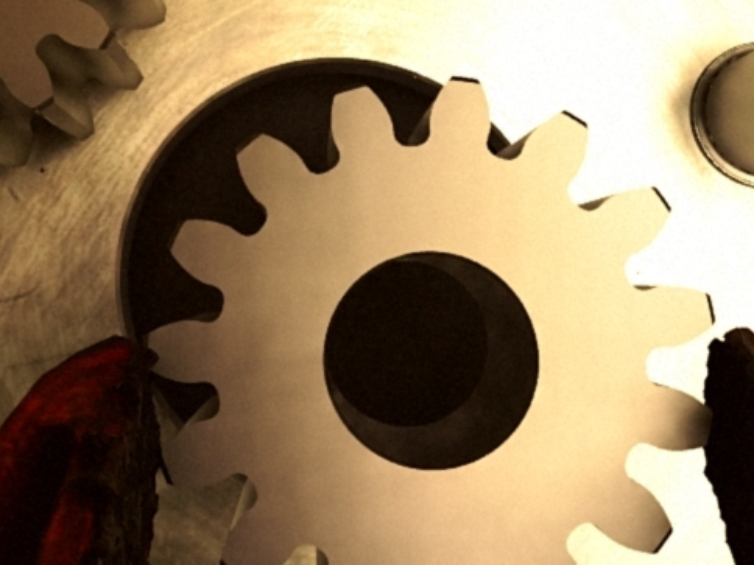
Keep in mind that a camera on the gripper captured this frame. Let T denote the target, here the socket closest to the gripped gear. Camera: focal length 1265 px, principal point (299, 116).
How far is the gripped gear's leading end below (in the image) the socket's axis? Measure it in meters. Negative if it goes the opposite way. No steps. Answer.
0.0067

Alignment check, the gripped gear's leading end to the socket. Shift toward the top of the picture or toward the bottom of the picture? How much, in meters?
Up, 0.0067 m

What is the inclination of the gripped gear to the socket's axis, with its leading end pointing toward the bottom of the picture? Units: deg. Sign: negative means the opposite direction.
-1

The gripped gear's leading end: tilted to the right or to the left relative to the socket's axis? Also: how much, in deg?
0°
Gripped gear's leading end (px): (405, 342)
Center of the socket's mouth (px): (337, 275)
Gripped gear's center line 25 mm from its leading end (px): (430, 359)
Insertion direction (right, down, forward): [0.00, 0.14, 0.99]
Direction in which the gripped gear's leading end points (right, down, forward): [0.01, 0.13, 0.99]

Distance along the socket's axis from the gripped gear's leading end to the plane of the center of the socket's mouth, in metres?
Can't tell exactly from nearly end-on: roughly 0.0190 to 0.0350 m. A look from the side would help.
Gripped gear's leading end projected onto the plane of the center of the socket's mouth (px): (385, 333)
